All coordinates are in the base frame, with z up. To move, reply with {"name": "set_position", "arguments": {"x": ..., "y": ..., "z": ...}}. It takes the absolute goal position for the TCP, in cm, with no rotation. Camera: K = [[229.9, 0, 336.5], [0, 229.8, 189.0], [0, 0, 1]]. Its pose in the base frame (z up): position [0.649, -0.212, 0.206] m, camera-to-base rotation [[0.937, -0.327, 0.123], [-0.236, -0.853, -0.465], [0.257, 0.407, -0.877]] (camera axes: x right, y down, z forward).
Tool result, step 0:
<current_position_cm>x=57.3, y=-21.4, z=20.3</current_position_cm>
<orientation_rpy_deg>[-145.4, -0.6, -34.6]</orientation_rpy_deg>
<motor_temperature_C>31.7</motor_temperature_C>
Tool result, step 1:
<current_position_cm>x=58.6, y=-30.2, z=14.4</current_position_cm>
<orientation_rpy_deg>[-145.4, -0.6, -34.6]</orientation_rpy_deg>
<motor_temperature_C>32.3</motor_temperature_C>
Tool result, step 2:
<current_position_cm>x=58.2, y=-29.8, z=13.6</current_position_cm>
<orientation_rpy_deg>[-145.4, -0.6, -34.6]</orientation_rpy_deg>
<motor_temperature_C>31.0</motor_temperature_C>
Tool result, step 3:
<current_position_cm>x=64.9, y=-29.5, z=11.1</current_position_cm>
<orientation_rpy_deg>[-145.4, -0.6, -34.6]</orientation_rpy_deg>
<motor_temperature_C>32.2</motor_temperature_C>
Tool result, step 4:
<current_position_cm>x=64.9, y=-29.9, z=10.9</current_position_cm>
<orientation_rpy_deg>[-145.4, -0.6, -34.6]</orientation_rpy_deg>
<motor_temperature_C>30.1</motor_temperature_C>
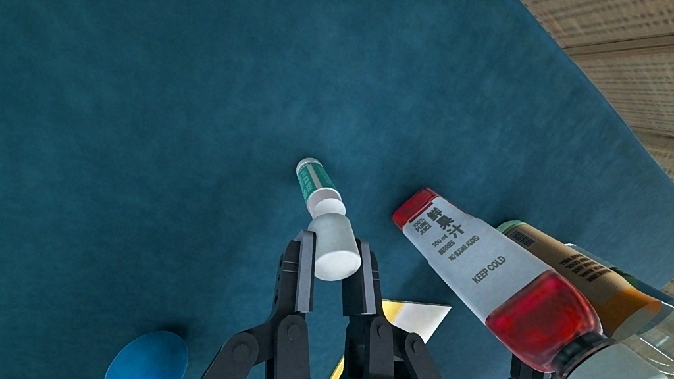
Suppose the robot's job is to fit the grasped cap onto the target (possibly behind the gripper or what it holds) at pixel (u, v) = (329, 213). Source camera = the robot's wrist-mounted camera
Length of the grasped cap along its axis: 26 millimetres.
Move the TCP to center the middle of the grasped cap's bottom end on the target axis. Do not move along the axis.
{"name": "set_position", "arguments": {"x": 65.2, "y": -29.9, "z": 10.9}}
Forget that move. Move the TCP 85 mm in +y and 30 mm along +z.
{"name": "set_position", "arguments": {"x": 64.9, "y": -21.4, "z": 13.9}}
